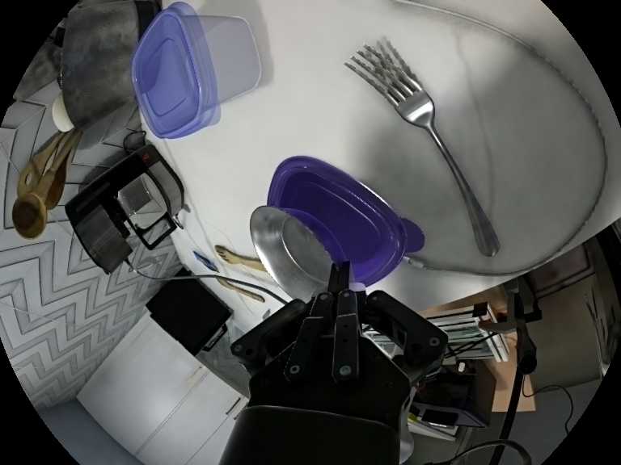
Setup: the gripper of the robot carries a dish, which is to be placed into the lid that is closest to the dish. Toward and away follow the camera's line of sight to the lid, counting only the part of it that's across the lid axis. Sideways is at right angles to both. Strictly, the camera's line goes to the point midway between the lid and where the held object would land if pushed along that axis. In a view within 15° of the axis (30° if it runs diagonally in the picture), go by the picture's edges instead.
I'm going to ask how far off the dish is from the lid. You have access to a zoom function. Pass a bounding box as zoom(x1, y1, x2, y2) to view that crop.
zoom(220, 90, 440, 310)
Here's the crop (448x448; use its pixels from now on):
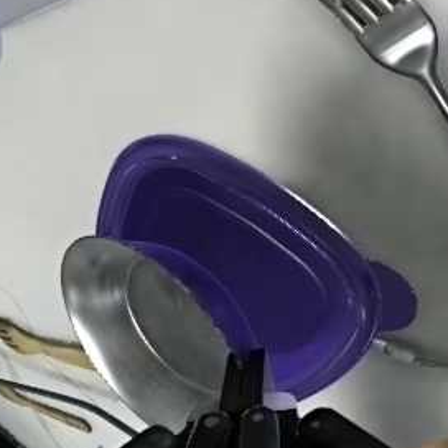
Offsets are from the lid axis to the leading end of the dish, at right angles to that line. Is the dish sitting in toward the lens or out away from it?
in
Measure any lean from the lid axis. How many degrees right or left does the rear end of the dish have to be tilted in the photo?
11° right.
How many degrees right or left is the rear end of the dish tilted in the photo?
11° left.
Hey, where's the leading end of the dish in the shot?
(186, 327)
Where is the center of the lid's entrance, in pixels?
(208, 302)
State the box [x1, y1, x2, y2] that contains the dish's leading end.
[123, 243, 262, 401]
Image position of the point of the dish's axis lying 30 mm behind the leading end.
(144, 360)
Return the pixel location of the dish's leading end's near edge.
(223, 281)
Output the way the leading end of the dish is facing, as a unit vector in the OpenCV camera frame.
[0.67, -0.49, 0.56]
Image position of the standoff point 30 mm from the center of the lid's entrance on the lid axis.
(179, 338)
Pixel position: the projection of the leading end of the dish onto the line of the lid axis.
(182, 333)
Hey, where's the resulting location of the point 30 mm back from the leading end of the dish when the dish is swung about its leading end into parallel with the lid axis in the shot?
(153, 368)
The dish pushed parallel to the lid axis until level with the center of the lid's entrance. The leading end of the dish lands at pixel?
(211, 296)
